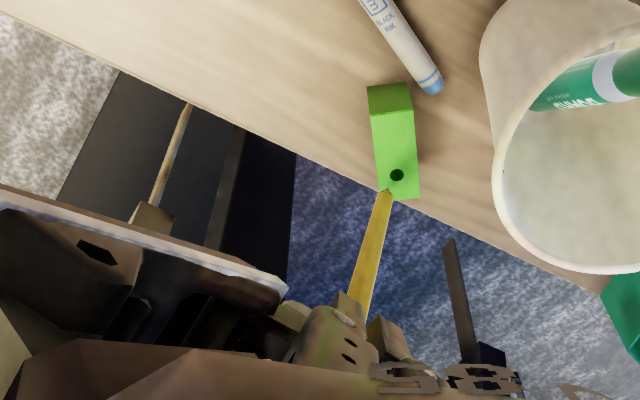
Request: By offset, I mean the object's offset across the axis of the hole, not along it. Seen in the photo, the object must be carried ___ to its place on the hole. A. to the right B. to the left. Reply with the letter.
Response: A
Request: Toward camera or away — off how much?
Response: 5.6 mm away from the camera.
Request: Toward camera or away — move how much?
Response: 5.6 mm toward the camera.
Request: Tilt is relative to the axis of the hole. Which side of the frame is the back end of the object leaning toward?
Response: Left
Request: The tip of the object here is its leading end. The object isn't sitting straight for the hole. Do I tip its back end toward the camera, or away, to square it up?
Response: Away
